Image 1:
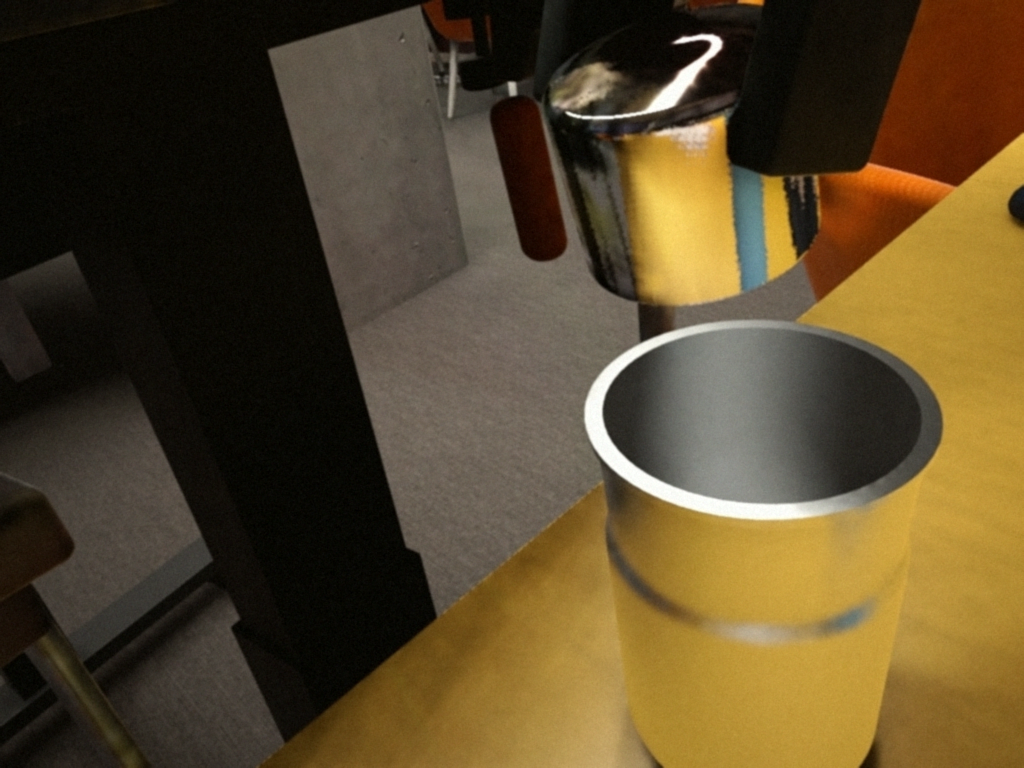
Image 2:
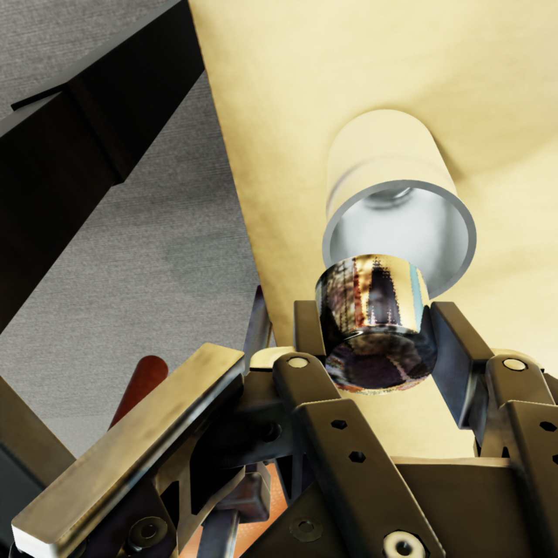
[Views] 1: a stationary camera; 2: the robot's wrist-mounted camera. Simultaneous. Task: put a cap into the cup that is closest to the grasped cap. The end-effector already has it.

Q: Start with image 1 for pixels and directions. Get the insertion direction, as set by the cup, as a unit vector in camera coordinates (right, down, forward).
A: [0.14, 0.83, 0.54]
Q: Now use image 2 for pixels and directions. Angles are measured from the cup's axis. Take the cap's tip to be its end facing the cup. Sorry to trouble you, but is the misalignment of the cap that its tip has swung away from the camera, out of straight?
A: No
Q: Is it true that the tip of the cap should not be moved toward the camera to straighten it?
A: Yes
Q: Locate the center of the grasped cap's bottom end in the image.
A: (369, 290)
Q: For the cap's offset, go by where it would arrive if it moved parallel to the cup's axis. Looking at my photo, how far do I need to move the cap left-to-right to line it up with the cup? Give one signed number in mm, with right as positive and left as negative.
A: +12 mm
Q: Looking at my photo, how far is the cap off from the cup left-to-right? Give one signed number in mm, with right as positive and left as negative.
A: -12 mm
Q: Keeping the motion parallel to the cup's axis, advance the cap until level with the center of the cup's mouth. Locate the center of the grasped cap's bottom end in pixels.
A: (365, 246)
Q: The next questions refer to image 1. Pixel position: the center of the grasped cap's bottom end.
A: (698, 236)
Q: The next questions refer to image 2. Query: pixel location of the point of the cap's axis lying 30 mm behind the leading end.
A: (375, 365)
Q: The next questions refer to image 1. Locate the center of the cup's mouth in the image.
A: (753, 406)
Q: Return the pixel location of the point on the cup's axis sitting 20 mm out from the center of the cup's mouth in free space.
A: (755, 303)
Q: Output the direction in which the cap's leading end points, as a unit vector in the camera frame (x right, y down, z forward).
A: [0.29, 0.73, 0.62]
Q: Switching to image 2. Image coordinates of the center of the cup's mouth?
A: (397, 247)
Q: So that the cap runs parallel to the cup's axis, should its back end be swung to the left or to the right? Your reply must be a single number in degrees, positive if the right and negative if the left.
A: 1
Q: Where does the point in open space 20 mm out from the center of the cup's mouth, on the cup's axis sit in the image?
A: (403, 278)
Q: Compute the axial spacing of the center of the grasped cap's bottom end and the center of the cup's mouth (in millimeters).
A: 28 mm
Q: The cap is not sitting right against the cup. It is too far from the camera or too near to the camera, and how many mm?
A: Too near to the camera, by 3 mm.
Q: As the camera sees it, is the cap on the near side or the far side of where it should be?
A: the near side
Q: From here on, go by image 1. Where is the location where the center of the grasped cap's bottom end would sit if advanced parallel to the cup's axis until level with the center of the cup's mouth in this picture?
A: (701, 379)
